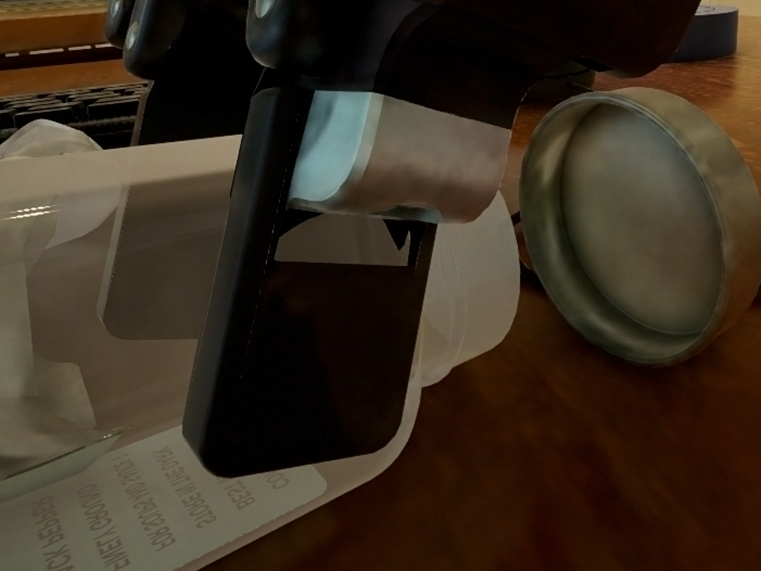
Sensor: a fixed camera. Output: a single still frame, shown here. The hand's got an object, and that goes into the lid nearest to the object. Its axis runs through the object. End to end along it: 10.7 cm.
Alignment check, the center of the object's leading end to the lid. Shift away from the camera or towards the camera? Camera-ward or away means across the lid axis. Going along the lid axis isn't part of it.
Towards
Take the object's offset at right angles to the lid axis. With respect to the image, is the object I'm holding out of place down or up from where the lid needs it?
up
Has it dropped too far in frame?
No
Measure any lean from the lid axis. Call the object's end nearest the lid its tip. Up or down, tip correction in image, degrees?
Up 3°
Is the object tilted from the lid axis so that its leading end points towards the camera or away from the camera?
Away
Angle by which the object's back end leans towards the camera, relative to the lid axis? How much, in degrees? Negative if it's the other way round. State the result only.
2
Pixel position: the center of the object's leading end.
[452, 245]
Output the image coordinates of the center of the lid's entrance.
[607, 232]
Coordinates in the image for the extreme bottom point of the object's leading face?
[485, 352]
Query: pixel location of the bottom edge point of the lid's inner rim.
[657, 359]
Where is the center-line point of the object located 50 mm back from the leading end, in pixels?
[98, 344]
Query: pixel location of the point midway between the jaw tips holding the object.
[219, 391]
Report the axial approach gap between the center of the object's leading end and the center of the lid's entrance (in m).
0.0174 m
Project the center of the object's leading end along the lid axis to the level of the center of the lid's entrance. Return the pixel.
[531, 216]
